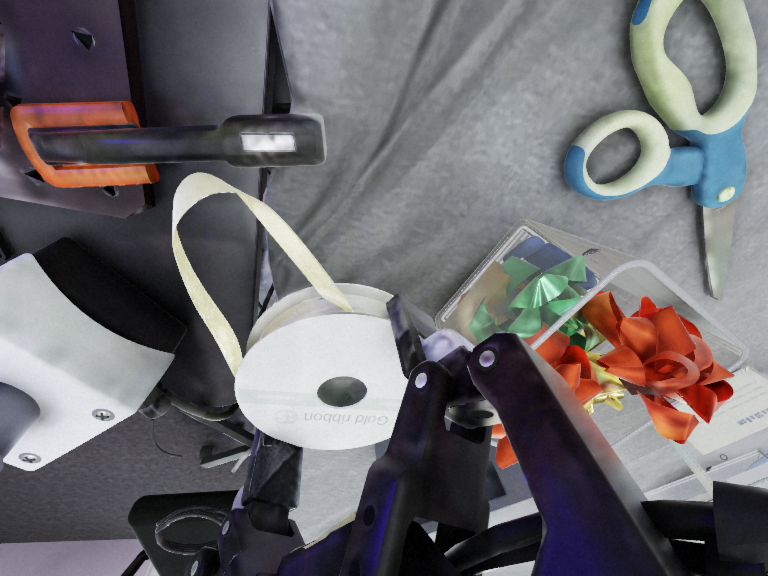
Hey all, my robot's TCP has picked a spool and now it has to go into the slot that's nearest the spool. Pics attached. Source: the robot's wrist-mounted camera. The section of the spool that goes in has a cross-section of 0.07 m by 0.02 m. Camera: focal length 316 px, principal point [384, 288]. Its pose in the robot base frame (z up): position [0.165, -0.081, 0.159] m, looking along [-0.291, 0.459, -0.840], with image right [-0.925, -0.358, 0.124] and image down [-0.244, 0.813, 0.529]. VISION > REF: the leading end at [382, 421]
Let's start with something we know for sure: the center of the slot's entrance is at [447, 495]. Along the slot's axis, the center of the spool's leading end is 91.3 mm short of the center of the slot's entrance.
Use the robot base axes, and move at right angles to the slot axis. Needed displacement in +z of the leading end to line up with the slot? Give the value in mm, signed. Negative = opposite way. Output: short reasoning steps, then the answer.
Move right ≈ 1.5 mm, along [-0.66, -0.73, 0.14]
Move down in the image ≈ 2.3 mm, along [0.09, 0.10, 0.99]
z: 1.5 × 0.14 + 2.3 × 0.99 = 2.5 mm
Answer: 2.5
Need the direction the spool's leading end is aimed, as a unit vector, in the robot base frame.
[-0.74, 0.68, 0.00]
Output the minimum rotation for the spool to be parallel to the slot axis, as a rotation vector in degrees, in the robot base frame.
[0, 0, 0]
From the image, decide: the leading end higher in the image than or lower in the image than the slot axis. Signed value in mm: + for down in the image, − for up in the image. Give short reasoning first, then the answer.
Leading end at [382, 421], slot at [447, 495]
Gap along the axis ≈ 91.3 mm
Pushed straight in, it lands at [444, 491]
Its miss has a component of 4.0 px up in the image
Scale that way ≈ 1.72 px/mm
Offset = 4.0 / 1.72 = 2.3 mm
Answer: -2.3
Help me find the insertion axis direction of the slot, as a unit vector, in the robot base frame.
[-0.74, 0.67, 0.00]
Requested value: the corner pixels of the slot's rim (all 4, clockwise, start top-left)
[396, 496], [492, 460], [506, 494], [401, 532]
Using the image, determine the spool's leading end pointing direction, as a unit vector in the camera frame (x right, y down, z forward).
[0.44, 0.73, 0.53]
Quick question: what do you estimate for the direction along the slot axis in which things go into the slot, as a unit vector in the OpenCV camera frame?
[0.45, 0.73, 0.52]
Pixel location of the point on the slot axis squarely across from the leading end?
[385, 425]
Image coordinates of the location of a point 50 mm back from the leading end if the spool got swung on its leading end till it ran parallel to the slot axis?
[330, 362]
